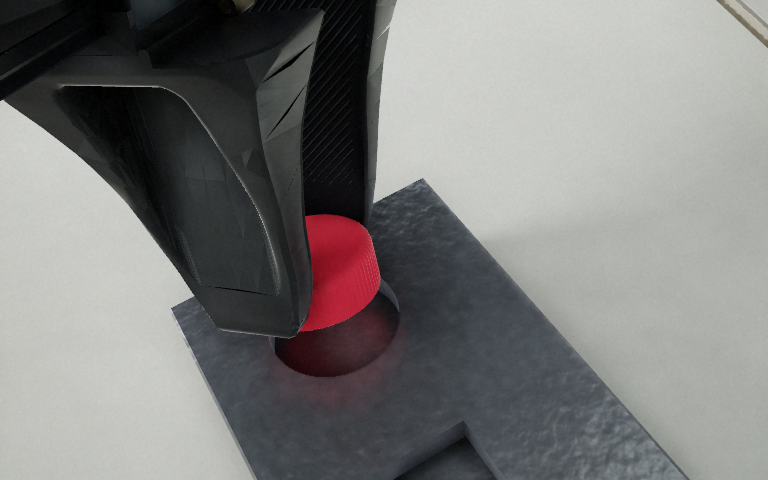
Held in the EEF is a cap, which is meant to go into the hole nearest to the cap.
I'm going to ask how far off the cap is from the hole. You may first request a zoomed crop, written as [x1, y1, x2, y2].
[100, 160, 420, 480]
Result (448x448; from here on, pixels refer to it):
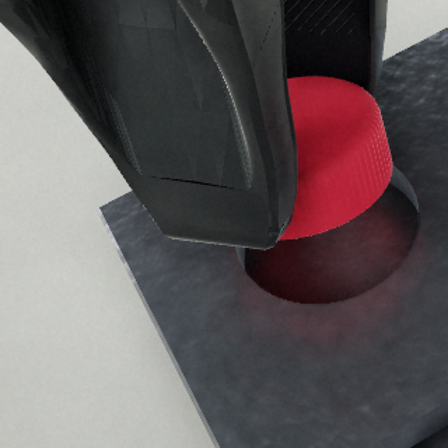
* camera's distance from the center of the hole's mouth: 20.2 cm
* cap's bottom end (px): (302, 180)
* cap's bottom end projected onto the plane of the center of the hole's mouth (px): (309, 202)
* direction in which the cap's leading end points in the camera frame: [0.18, 0.82, 0.54]
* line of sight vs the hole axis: 36 degrees
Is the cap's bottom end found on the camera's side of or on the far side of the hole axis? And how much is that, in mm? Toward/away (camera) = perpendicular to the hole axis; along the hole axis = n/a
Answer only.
far side, 4.9 mm
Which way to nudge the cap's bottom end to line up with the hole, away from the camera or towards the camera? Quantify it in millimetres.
towards, 4.9 mm
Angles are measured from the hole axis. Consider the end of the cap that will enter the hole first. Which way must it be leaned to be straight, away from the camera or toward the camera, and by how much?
Away from the camera, 17°
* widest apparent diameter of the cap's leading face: 185 px
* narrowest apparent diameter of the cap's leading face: 104 px
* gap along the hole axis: 6.2 mm
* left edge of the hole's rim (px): (236, 252)
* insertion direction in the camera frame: [0.14, 0.63, 0.76]
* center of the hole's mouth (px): (326, 222)
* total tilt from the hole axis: 17 degrees
